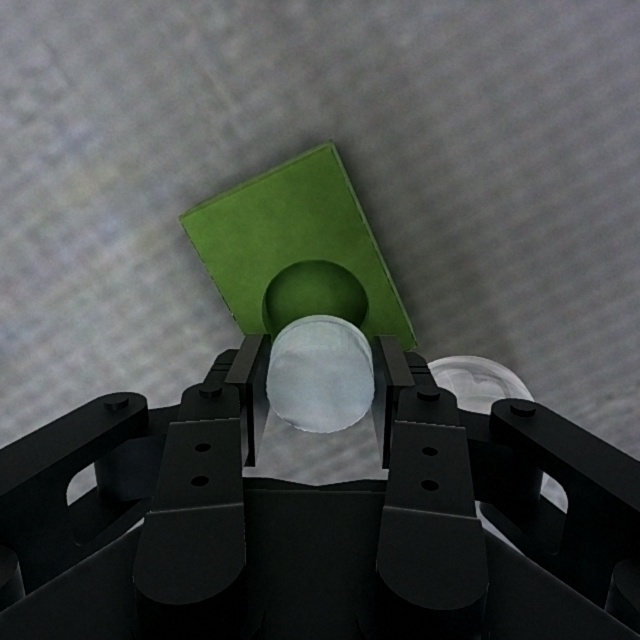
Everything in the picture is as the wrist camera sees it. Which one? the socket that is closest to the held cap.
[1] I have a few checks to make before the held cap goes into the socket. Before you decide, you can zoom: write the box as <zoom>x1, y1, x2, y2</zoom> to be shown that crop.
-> <zoom>190, 190, 450, 450</zoom>
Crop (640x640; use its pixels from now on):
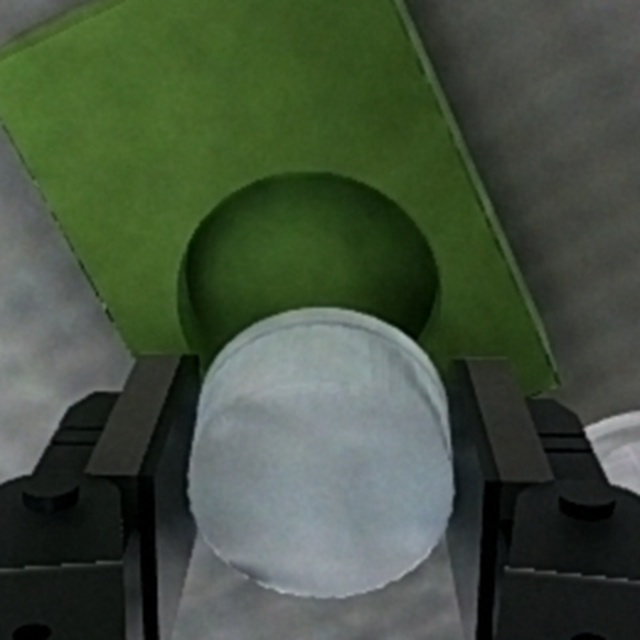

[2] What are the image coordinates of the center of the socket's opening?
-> (308, 301)

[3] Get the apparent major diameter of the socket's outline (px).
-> 266 px

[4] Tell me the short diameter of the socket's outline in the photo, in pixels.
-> 249 px

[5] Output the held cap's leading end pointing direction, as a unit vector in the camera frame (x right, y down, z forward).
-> [0.03, -0.48, 0.88]

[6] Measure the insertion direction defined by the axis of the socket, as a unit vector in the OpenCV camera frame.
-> [0.04, -0.38, 0.92]

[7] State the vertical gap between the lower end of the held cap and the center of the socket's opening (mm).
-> 21.0 mm

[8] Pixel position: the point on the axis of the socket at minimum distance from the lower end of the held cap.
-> (300, 366)

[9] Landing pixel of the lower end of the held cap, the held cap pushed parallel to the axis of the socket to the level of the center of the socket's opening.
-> (328, 349)

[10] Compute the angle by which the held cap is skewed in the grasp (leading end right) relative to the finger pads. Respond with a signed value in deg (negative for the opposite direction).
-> 1

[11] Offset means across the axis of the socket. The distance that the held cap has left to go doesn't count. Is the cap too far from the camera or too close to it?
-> Too far from the camera, by 6.7 mm.

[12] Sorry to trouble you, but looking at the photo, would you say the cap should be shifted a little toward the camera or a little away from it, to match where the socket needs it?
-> toward

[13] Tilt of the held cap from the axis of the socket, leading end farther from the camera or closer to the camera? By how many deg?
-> Closer, 6°

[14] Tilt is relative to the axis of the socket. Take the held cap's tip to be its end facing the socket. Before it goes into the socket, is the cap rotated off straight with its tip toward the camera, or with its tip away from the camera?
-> It's rotated with its tip toward the camera.

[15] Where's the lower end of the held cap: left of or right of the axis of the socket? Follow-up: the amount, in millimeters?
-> Right, 3.3 mm

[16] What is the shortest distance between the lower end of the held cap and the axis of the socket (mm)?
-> 7.5 mm
